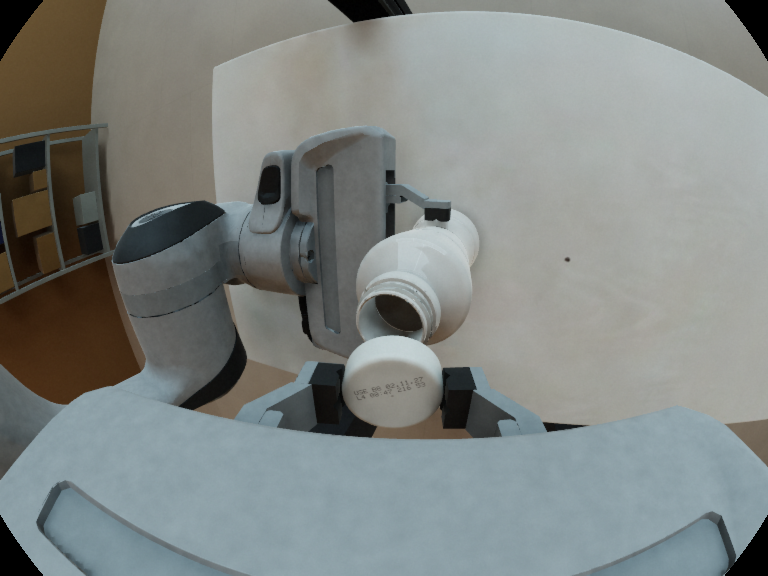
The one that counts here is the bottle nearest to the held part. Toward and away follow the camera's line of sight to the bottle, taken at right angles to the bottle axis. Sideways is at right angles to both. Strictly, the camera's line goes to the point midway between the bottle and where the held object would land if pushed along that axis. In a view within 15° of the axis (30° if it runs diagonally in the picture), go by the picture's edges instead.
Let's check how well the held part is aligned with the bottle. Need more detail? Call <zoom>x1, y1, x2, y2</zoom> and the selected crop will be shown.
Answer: <zoom>320, 270, 510, 460</zoom>
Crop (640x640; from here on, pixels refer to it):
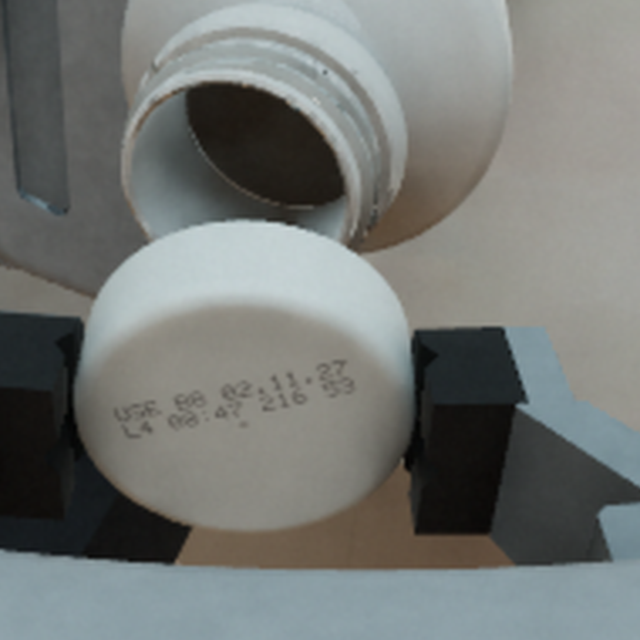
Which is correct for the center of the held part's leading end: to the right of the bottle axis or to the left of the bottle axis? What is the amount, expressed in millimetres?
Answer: 11.9 mm right
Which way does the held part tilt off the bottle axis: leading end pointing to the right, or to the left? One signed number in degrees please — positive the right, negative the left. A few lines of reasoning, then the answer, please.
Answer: Leading end at (247, 355)
10 mm back along its center line: (244, 411)
If it were straight, that would be at (220, 406)
The difference has a component of 22.1 px to the right
At about 8.93 px/mm, that's 22.1 / 8.93 = 2.5 mm
Its tail end leans asin(2.5 / 10) = 14° that way, so its leading end points to the left
Answer: -14
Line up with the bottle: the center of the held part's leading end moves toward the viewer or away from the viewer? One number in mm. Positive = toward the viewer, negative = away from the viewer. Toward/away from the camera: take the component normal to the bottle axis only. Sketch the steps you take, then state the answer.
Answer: Leading end at (247, 355), bottle at (234, 190)
Gap along the axis ≈ 19.7 mm
Pushed straight on, it lands at (291, 269)
Its miss has a component of 40.2 px away from the viewer
Scale that way ≈ 6.18 px/mm
Offset = 40.2 / 6.18 = 6.5 mm
Answer: 6.5
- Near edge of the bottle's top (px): (287, 90)
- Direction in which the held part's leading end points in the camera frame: [0.06, -0.39, 0.92]
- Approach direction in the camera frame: [0.32, -0.35, 0.88]
